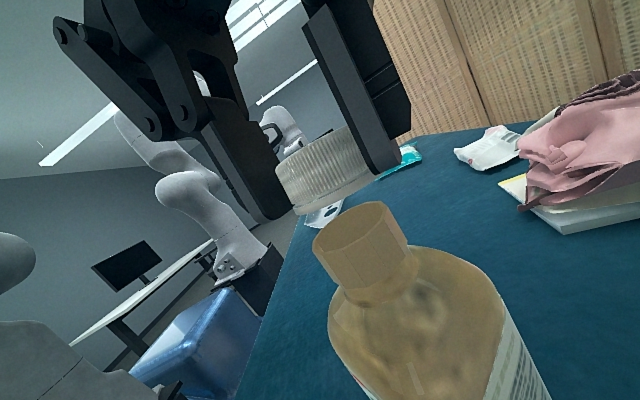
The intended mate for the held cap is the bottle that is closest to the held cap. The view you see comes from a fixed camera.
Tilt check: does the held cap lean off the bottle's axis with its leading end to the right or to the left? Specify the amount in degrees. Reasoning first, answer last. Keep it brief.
Leading end at (340, 190)
10 mm back along its center line: (327, 167)
If it were straight, that would be at (326, 168)
The difference has a component of 2.2 px to the right
At about 2.69 px/mm, that's 2.2 / 2.69 = 0.8 mm
Its upper end leans asin(0.8 / 10) = 5° that way, so its leading end points to the left
Final answer: 5° left

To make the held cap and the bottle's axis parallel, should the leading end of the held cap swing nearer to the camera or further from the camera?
Further

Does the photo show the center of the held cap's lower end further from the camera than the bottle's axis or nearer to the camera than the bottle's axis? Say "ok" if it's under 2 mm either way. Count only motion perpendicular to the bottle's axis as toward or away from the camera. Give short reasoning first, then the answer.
Leading end at (340, 190), bottle at (347, 225)
Gap along the axis ≈ 11.9 mm
Pushed straight on, it lands at (355, 215)
Its miss has a component of 3.6 px further from the camera
Scale that way ≈ 0.95 px/mm
Offset = 3.6 / 0.95 = 3.8 mm
Final answer: Further

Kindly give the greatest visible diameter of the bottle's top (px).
87

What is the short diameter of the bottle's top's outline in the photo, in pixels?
33

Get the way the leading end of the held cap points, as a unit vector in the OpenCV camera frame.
[0.47, 0.87, 0.13]

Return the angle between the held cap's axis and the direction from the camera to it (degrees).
82
